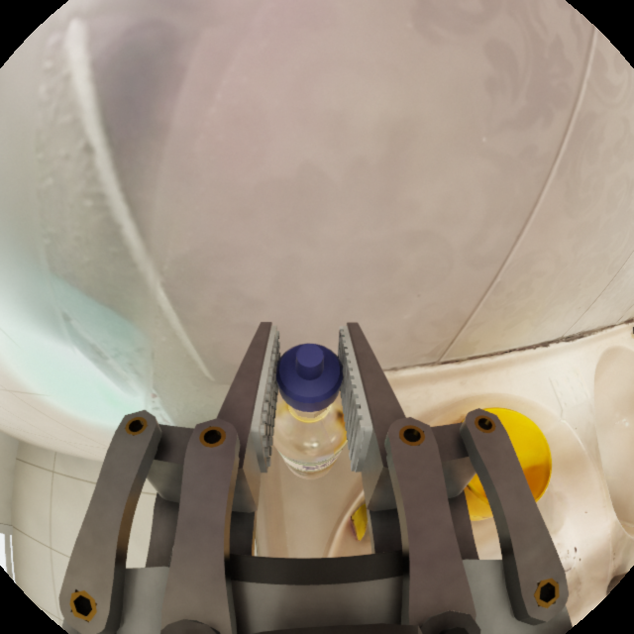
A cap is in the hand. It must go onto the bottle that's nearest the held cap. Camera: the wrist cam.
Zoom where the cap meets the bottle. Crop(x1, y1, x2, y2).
crop(240, 340, 360, 460)
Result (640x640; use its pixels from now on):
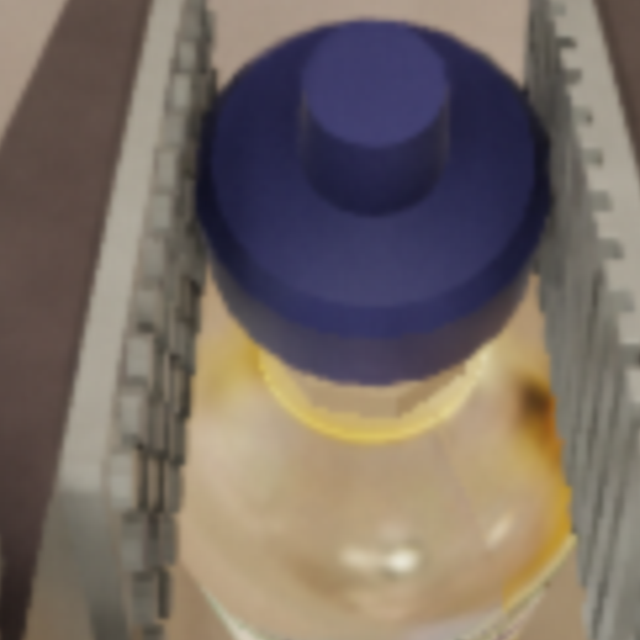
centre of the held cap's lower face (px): (371, 229)
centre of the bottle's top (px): (371, 295)
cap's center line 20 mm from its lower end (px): (374, 98)
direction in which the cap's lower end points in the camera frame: [-0.03, 0.62, 0.79]
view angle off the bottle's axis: 22°
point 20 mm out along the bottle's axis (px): (370, 200)
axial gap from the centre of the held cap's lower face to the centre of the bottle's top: 23 mm
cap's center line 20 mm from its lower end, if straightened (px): (370, 99)
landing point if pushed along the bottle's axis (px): (373, 333)
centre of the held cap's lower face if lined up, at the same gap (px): (370, 185)

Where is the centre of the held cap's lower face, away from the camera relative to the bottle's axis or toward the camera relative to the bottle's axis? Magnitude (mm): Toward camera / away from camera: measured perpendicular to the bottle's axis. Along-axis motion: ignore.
toward, 4 mm

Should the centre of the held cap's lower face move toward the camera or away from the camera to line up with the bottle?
away
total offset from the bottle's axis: 4 mm
